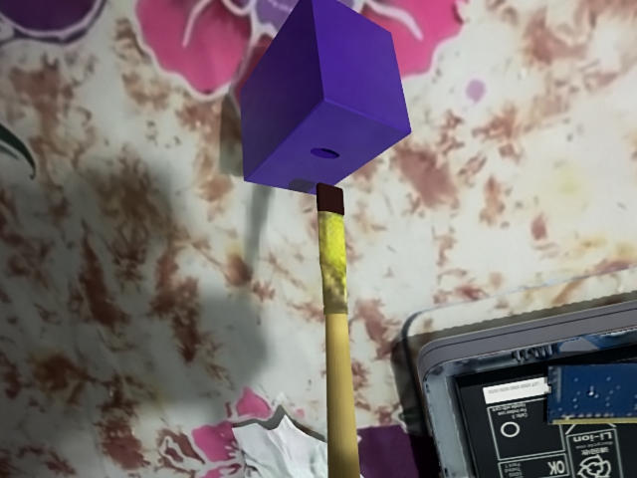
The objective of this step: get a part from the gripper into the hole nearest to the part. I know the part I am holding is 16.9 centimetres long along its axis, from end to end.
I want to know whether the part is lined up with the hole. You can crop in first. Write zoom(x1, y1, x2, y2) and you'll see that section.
zoom(220, 110, 400, 290)
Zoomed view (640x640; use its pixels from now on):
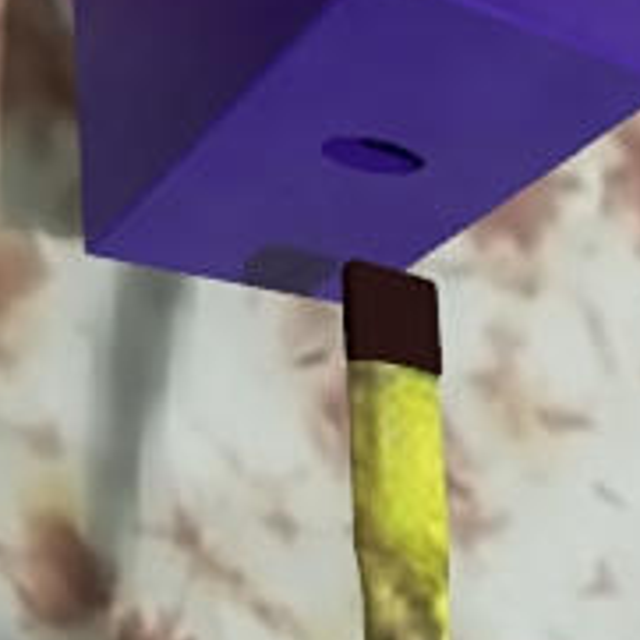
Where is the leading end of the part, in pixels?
(389, 271)
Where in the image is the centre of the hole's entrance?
(373, 156)
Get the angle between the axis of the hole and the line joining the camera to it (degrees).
59.8°
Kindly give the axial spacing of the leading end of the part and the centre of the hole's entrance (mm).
11.0 mm
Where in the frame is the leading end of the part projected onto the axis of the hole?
(386, 264)
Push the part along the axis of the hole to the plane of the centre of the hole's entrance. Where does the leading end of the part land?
(376, 165)
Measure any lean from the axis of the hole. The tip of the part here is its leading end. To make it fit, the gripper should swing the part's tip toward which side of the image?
Left
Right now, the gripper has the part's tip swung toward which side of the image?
Right
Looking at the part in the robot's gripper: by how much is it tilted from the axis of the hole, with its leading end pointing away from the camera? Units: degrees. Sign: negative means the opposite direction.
1.1
